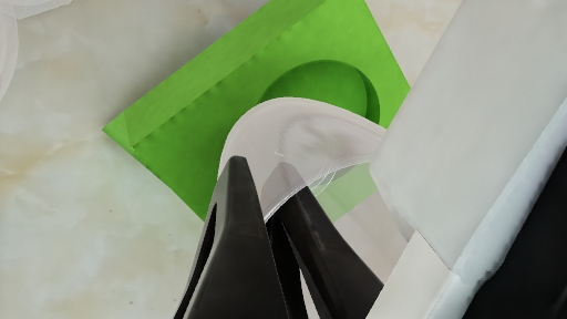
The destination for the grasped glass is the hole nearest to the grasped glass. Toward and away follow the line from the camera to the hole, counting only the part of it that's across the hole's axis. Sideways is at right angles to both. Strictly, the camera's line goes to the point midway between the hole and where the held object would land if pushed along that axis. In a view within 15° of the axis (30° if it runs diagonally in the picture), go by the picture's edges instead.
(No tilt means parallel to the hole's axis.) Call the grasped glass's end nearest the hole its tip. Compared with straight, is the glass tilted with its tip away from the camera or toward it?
It's tilted with its tip away from the camera.
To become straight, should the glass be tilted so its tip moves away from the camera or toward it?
It should be tilted so its tip moves toward the camera.
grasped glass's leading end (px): (281, 153)
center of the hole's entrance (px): (316, 127)
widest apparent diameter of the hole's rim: 140 px
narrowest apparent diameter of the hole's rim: 117 px
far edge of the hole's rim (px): (348, 171)
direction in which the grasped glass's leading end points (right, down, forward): [-0.28, -0.43, 0.86]
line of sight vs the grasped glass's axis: 30°
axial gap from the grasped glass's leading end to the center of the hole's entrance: 5 mm
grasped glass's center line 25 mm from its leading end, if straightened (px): (302, 184)
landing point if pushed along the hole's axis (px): (277, 147)
